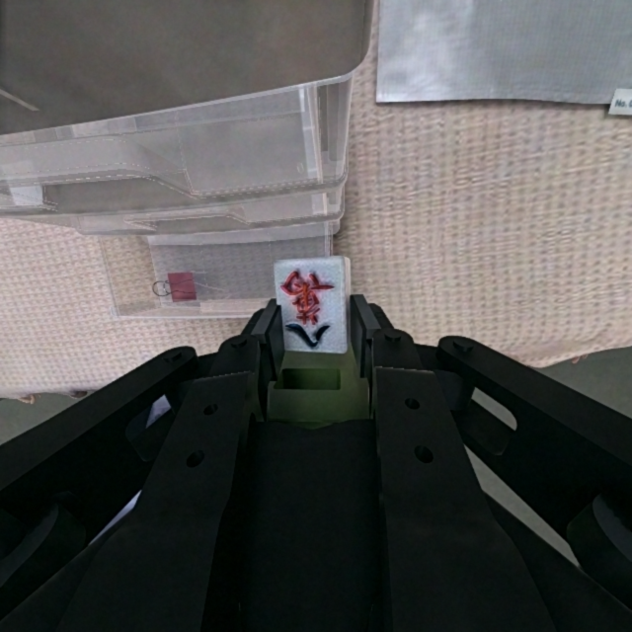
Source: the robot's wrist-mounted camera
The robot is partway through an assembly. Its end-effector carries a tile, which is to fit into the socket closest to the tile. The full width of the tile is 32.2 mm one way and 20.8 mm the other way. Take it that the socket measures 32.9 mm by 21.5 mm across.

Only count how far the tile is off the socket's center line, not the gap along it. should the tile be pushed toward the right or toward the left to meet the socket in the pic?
toward the left
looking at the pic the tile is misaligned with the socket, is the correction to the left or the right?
to the left
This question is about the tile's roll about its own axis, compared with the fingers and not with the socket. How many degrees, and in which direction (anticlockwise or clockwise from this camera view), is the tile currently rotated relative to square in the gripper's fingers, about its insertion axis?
14°, clockwise
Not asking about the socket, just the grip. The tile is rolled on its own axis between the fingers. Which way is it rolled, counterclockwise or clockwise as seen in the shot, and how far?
Clockwise, 14°
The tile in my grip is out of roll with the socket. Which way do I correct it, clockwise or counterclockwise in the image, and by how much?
Counterclockwise, by 11°.
